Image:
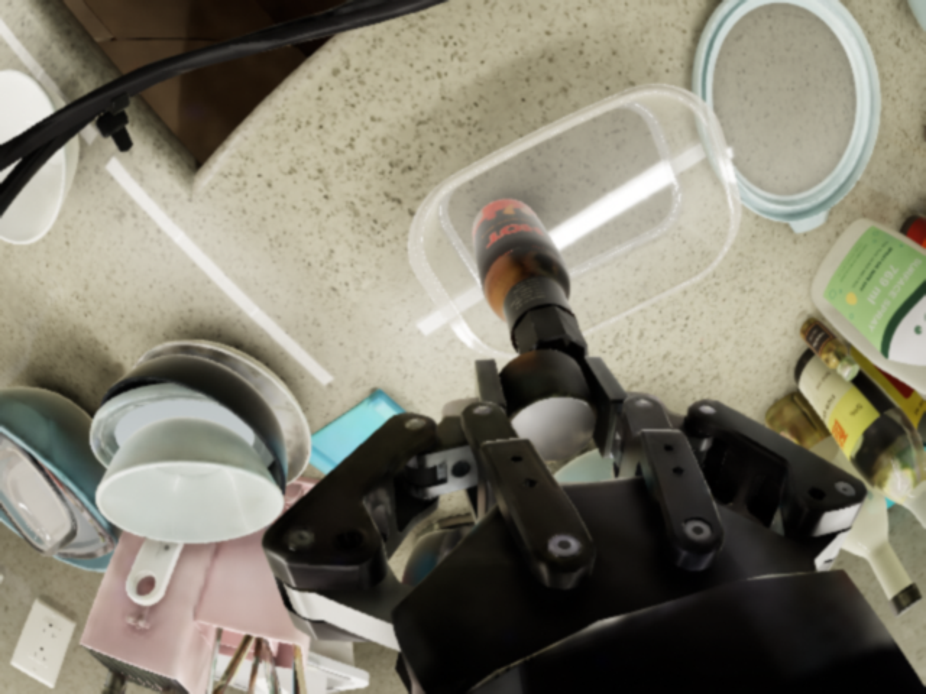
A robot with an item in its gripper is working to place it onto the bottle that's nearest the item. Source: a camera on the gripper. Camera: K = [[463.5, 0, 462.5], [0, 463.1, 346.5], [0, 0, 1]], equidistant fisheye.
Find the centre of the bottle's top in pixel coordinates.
(556,364)

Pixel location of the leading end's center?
(538,385)

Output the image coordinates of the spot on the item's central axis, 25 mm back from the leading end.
(551,433)

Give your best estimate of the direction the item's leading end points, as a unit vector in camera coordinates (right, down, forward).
[-0.04, -0.56, 0.83]

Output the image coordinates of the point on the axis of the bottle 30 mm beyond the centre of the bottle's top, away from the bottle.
(574,416)

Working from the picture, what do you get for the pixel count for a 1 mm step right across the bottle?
2.6

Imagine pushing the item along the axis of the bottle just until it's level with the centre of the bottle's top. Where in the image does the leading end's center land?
(534,370)

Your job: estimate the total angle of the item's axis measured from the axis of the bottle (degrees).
0.4 degrees
